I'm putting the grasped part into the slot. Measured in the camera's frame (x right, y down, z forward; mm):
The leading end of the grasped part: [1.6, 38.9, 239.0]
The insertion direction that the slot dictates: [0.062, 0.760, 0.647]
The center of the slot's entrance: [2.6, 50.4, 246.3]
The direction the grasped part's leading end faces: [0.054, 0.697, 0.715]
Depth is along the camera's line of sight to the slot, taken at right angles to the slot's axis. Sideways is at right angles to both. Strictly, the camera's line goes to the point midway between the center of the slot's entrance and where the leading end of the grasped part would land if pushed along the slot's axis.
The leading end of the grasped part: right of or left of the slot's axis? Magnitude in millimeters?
0 mm
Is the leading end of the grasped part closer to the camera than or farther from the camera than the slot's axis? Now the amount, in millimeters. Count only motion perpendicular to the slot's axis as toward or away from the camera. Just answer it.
2 mm farther
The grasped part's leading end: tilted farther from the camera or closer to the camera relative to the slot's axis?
Farther
